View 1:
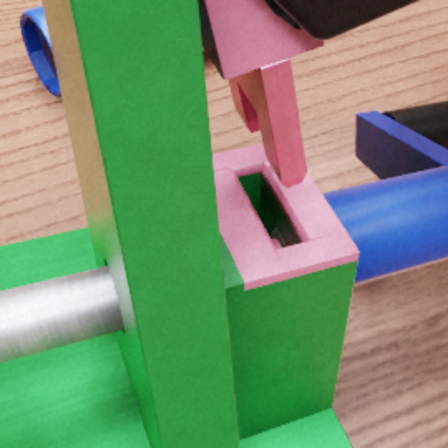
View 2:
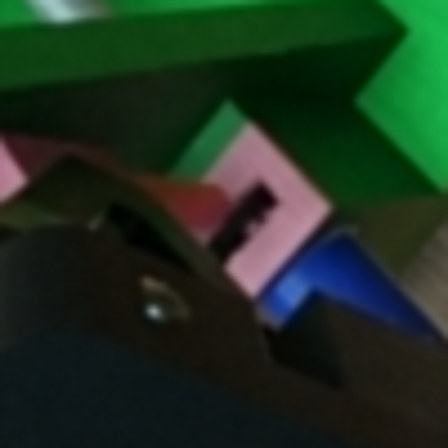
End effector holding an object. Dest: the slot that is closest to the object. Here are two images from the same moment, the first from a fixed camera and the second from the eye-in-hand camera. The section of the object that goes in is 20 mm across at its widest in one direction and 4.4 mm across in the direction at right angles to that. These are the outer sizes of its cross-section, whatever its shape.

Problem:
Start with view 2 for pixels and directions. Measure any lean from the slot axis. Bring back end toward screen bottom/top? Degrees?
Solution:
Toward screen bottom, 7.9°

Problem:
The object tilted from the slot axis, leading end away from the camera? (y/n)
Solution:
No

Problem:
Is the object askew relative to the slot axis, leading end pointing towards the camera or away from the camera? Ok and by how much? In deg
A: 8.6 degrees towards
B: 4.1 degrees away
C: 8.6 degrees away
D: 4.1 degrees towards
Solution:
A

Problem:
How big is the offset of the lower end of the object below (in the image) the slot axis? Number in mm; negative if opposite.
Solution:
+0.1
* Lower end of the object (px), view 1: (271, 150)
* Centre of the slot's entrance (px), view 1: (268, 202)
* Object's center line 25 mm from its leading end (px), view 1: (244, 11)
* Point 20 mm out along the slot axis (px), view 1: (271, 103)
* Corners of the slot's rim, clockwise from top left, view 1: (232, 168), (261, 163), (307, 239), (275, 246)
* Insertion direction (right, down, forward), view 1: [-0.11, 0.68, 0.72]
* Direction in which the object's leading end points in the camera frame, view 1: [0.06, 0.60, 0.80]
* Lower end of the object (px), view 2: (197, 240)
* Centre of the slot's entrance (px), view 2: (230, 235)
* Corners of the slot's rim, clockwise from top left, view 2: (257, 177), (280, 201), (202, 291), (181, 267)
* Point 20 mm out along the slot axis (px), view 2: (162, 243)
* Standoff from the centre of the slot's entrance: 10.9 mm
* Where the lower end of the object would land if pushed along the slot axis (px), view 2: (232, 235)
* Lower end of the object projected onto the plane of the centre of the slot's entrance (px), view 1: (269, 200)
